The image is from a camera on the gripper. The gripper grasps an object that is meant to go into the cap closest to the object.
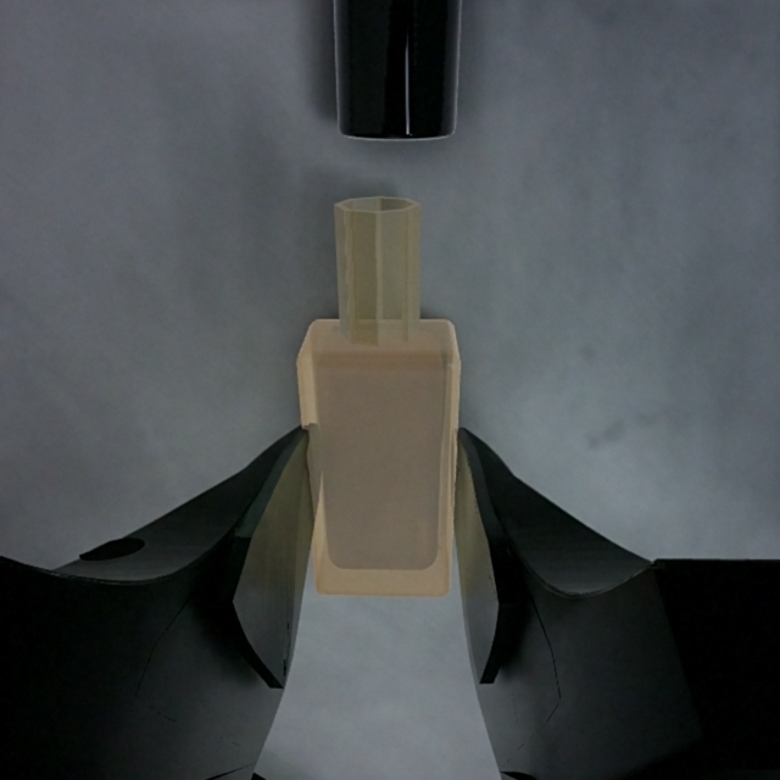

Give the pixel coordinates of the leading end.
[377, 204]
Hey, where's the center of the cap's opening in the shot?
[396, 134]
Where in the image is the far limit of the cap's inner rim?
[396, 130]
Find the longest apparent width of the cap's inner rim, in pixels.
99
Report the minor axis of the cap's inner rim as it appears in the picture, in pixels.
10
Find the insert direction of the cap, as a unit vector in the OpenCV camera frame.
[0.00, -0.89, -0.46]
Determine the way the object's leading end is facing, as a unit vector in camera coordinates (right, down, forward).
[-0.01, -0.89, -0.45]
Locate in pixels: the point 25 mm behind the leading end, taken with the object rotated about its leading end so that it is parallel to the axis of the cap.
[378, 325]
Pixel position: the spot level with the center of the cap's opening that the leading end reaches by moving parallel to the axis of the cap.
[377, 134]
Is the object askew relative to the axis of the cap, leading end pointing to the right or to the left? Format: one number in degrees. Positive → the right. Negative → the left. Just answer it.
-1
